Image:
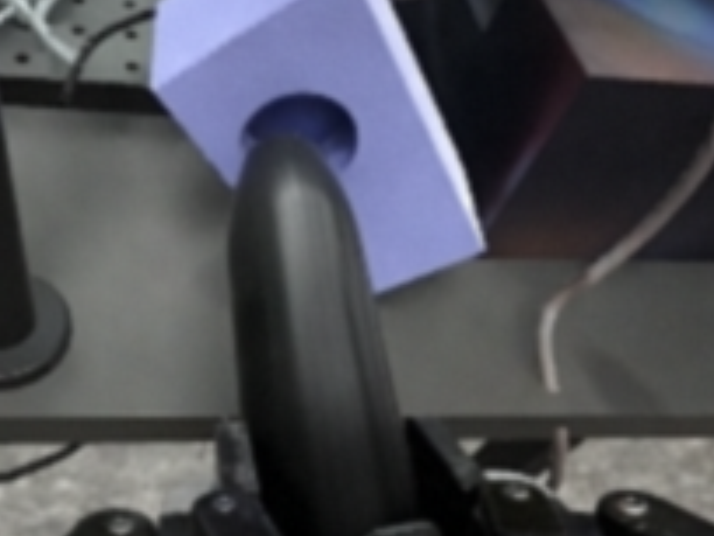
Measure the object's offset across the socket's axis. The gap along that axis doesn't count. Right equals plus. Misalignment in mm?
-6 mm

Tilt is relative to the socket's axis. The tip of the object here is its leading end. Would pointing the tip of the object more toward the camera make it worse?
Yes

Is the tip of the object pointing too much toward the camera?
Yes

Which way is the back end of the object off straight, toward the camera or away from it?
Away from the camera, by 2°.

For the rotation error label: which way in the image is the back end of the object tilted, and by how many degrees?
Right, 3°

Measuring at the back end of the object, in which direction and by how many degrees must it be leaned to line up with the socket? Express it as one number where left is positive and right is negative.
+3°
